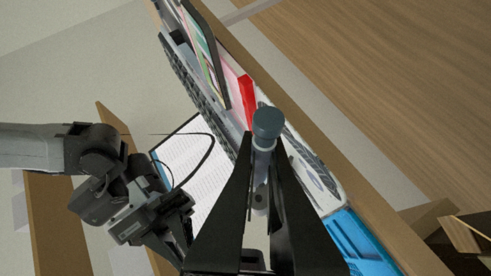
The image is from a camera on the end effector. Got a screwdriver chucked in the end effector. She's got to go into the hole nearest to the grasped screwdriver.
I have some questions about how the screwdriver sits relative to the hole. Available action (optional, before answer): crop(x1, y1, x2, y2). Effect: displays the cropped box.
crop(220, 160, 320, 260)
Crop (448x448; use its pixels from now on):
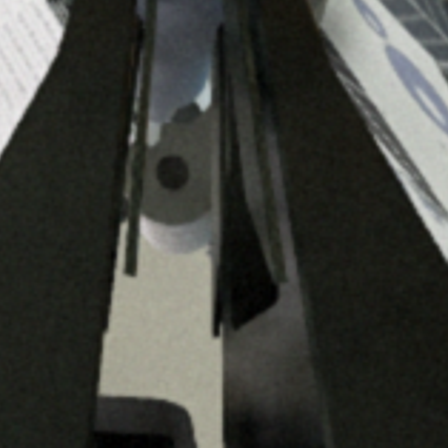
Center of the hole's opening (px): (172, 172)
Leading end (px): (150, 145)
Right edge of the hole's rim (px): (189, 172)
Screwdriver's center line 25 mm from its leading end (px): (160, 97)
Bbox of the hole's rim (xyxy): [155, 155, 189, 189]
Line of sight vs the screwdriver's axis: 19.3°
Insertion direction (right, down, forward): [0.09, 0.45, 0.89]
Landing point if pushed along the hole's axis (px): (159, 180)
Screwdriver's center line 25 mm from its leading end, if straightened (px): (142, 111)
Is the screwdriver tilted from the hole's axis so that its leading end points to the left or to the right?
Left
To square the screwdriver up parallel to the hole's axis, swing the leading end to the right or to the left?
Right
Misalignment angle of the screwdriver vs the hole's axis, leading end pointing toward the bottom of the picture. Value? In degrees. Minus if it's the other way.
5.7
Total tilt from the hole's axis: 9.2°
